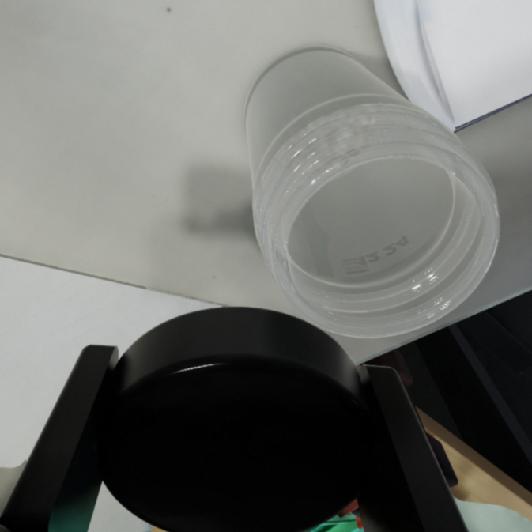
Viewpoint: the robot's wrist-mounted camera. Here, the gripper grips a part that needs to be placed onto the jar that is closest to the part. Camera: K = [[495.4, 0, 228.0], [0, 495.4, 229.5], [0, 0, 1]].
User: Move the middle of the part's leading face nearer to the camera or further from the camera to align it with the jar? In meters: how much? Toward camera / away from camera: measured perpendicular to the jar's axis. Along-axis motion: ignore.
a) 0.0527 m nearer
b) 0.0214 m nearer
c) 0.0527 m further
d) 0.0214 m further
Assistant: b

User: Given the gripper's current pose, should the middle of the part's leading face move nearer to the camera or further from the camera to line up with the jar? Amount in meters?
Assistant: 0.0214 m nearer

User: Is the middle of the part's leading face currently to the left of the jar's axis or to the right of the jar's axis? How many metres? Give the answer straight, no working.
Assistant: 0.0344 m left
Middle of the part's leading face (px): [235, 406]
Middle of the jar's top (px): [385, 252]
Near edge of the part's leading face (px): [201, 308]
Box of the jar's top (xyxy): [272, 143, 502, 340]
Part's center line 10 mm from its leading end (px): [235, 450]
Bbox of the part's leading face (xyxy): [108, 305, 362, 484]
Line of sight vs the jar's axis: 35°
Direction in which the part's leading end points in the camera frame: [0.00, -0.49, 0.87]
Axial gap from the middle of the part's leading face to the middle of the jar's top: 0.0105 m
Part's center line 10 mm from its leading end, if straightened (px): [235, 450]
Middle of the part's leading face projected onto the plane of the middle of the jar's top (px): [234, 368]
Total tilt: 1°
